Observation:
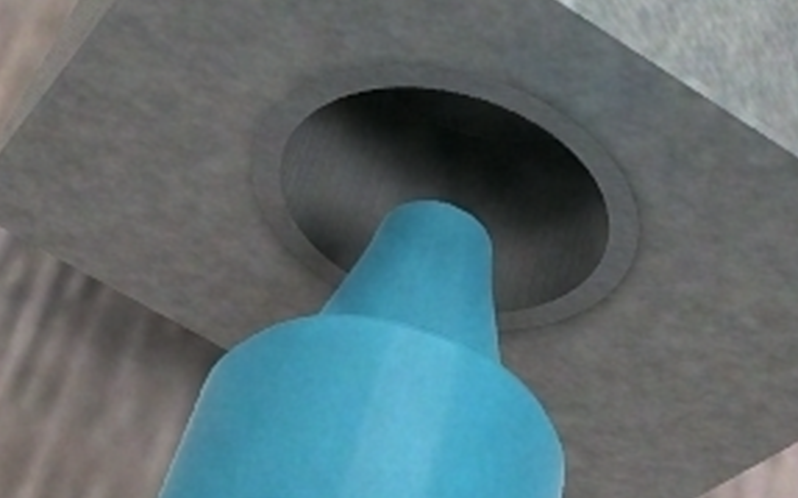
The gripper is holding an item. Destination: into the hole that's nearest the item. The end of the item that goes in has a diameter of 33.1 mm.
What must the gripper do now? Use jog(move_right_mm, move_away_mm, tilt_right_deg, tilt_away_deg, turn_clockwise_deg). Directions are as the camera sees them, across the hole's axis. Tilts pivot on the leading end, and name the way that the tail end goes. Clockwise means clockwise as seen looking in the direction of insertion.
jog(-0.3, 1.9, -1, 5, 0)
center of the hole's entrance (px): (442, 207)
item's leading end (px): (437, 235)
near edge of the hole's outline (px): (473, 96)
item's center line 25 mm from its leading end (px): (382, 437)
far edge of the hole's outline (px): (415, 303)
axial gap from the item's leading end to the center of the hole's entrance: 5.2 mm
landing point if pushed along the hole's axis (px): (448, 196)
